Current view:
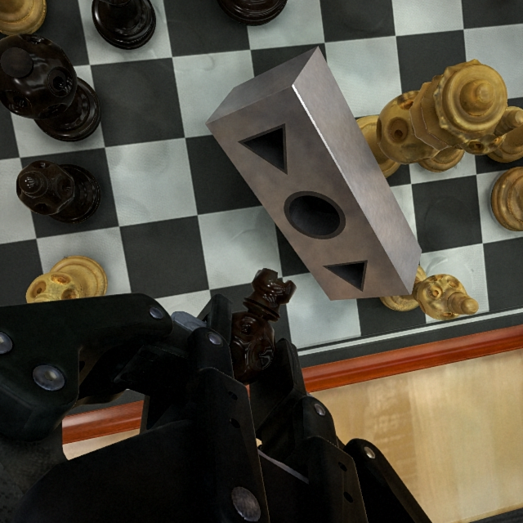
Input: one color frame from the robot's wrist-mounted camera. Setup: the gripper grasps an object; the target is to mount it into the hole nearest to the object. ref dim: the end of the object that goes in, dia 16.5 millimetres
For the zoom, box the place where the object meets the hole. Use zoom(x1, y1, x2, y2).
zoom(130, 110, 420, 400)
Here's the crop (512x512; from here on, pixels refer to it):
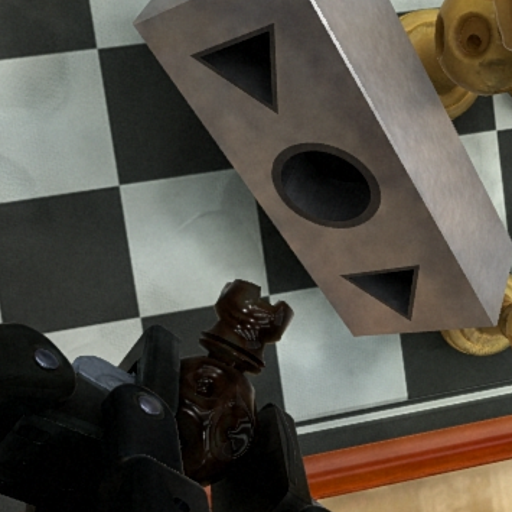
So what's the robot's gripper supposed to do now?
Tilt the object's tail end 19 degrees towards the camera, pivoting on its leading end. Shift the object 3 mm right and 5 mm towards the camera. Then slide it straight in.
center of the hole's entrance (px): [324, 187]
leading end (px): [261, 296]
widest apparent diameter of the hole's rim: 94 px
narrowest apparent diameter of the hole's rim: 65 px
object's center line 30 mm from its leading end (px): [198, 420]
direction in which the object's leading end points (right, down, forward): [0.45, -0.85, 0.28]
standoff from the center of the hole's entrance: 32 mm
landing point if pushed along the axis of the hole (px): [308, 196]
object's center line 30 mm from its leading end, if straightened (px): [207, 410]
